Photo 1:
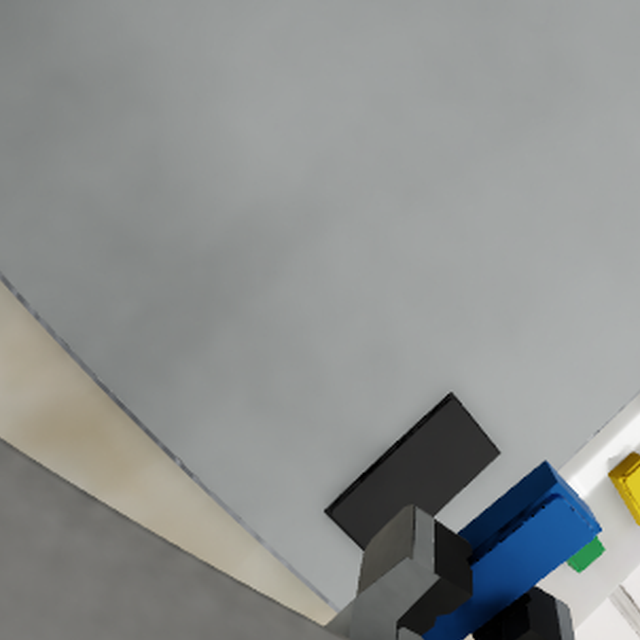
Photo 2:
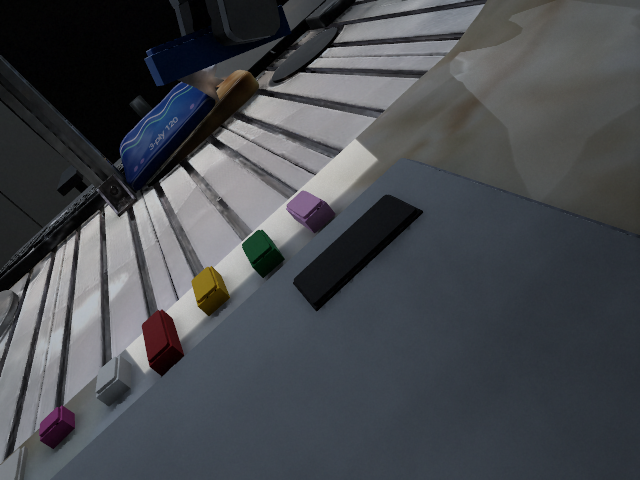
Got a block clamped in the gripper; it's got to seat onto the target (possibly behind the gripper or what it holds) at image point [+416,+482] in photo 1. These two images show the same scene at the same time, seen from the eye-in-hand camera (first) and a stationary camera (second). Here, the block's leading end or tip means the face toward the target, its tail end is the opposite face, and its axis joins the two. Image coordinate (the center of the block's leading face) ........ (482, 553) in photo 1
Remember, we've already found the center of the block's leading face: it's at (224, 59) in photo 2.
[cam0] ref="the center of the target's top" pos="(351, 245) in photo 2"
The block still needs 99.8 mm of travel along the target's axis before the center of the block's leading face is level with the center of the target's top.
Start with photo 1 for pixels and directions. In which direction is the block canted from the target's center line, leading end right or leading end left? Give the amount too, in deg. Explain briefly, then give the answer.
Leading end at (482, 553)
10 mm back along its center line: (489, 581)
If it were straight, that would be at (500, 570)
The difference has a component of 9.8 px left
At about 4.56 px/mm, that's 9.8 / 4.56 = 2.1 mm
Its tail end leans asin(2.1 / 10) = 12° that way, so its leading end points right
Final answer: 12 degrees right
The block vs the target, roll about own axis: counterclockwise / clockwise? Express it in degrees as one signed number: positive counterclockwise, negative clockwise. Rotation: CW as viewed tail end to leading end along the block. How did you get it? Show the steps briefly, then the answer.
Across its leading end, its midline runs from (403, 617) to (568, 483)
Matched to the target, that would run from (396, 611) to (574, 491)
So it's rolled about 6° counterclockwise
Final answer: 6
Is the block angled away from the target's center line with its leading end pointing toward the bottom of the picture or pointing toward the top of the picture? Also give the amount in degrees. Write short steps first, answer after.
Leading end at (482, 553)
10 mm back along its center line: (489, 581)
If it were straight, that would be at (500, 570)
The difference has a component of 10.2 px toward the bottom of the picture
At about 4.5 px/mm, that's 10.2 / 4.5 = 2.3 mm
Its tail end leans asin(2.3 / 10) = 13° that way, so its leading end points toward the top of the picture
Final answer: 13 degrees up
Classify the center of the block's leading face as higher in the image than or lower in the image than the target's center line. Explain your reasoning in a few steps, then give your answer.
Leading end at (482, 553), target at (416, 482)
Gap along the axis ≈ 99.8 mm
Pushed straight on, it lands at (375, 457)
Its miss has a component of 29.2 px toward the top of the picture
Scale that way ≈ 2.67 px/mm
Offset = 29.2 / 2.67 = 10.9 mm
Final answer: Higher
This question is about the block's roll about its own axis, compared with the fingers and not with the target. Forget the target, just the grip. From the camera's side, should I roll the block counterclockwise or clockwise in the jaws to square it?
counterclockwise
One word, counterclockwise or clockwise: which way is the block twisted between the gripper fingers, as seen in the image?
clockwise
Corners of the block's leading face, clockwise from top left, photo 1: (378, 598), (545, 459), (589, 506), (427, 634)
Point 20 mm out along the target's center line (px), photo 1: (433, 496)
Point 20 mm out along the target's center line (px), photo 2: (326, 215)
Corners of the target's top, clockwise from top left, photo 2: (291, 279), (386, 193), (417, 208), (313, 305)
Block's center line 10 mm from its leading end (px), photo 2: (212, 30)
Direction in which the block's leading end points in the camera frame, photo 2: [0.34, 0.86, 0.38]
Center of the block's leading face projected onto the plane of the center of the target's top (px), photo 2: (377, 250)
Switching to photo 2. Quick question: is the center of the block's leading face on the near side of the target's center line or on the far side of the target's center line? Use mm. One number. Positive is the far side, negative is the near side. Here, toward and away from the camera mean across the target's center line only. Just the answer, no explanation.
-17.3
